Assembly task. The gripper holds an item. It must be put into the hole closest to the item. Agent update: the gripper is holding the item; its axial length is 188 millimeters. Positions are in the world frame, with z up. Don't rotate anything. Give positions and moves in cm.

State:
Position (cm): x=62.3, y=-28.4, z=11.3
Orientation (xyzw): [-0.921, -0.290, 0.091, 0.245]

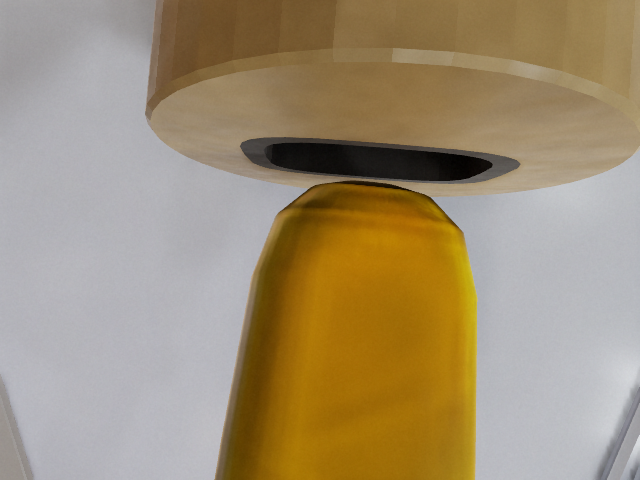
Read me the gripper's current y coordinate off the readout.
-28.4
